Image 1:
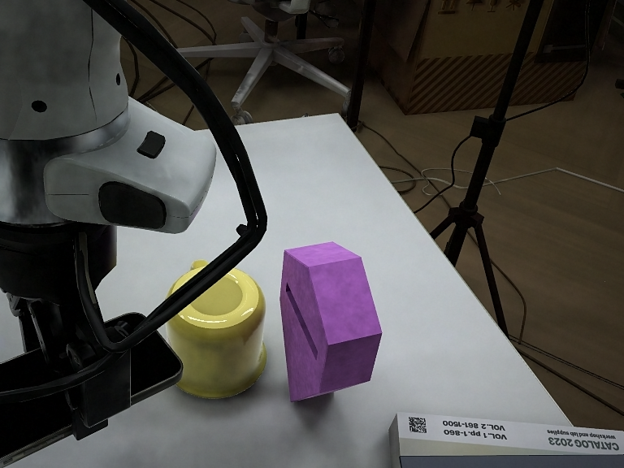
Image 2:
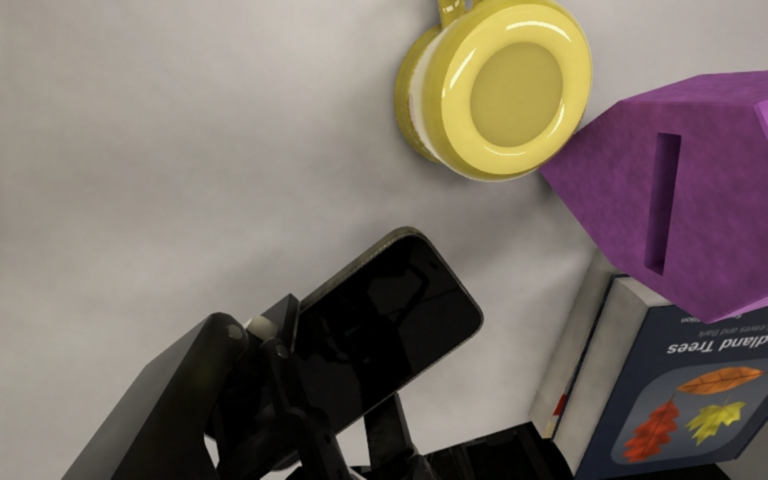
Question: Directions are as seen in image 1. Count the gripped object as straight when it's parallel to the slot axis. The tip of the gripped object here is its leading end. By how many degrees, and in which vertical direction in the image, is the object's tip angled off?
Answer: 12° up
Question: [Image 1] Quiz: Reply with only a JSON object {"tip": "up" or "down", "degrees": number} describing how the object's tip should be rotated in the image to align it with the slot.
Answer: {"tip": "down", "degrees": 12}
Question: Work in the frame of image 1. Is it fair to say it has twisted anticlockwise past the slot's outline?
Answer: Yes
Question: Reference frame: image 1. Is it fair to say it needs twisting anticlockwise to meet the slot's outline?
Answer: No
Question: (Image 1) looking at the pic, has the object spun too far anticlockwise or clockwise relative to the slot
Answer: anticlockwise
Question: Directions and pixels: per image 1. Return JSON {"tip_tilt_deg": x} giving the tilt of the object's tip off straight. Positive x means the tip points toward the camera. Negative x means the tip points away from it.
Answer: {"tip_tilt_deg": -17}
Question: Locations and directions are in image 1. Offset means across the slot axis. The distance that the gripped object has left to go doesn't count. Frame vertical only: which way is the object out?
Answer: Toward the top
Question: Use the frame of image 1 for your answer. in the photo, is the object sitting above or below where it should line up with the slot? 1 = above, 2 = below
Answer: 1
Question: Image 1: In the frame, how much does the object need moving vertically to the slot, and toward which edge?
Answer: 4.9 mm, toward the bottom edge
